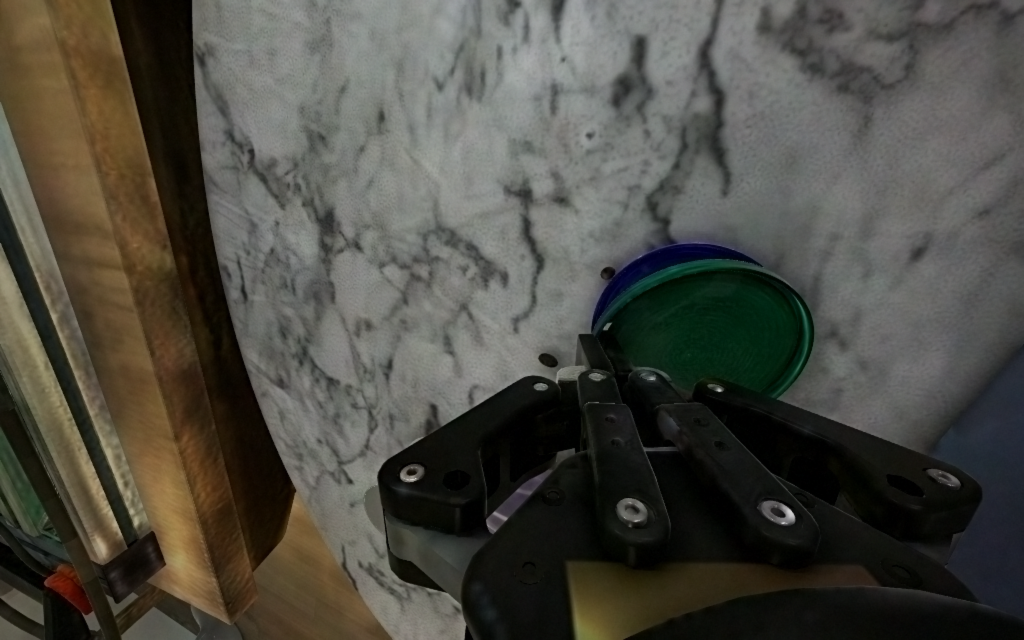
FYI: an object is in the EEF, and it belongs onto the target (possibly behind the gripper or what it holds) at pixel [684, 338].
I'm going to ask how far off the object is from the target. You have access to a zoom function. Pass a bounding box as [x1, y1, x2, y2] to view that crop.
[570, 90, 960, 480]
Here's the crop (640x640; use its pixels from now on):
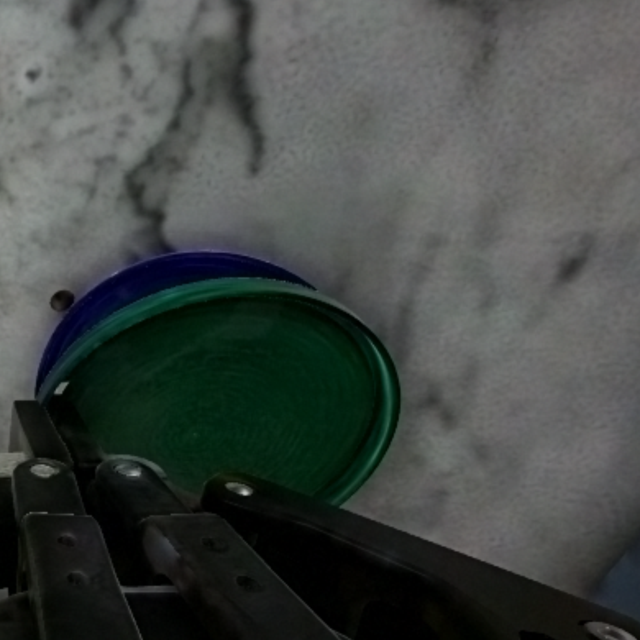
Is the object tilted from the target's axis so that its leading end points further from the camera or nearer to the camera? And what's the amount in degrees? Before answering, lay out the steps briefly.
Leading end at (195, 429)
10 mm back along its center line: (205, 454)
If it were straight, that would be at (198, 445)
The difference has a component of 11.4 px further from the camera
At about 3.7 px/mm, that's 11.4 / 3.7 = 3.1 mm
Its back end leans asin(3.1 / 10) = 18° that way, so its leading end points nearer to the camera
Answer: nearer, 18°
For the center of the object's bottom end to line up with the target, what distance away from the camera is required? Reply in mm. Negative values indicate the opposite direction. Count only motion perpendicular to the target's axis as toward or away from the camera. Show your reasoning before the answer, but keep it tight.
Leading end at (195, 429), target at (188, 407)
Gap along the axis ≈ 19.1 mm
Pushed straight on, it lands at (189, 402)
Its miss has a component of 4.1 px nearer to the camera
Scale that way ≈ 3.25 px/mm
Offset = 4.1 / 3.25 = 1.3 mm
Answer: 1.3
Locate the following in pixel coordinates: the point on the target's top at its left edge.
(36, 430)
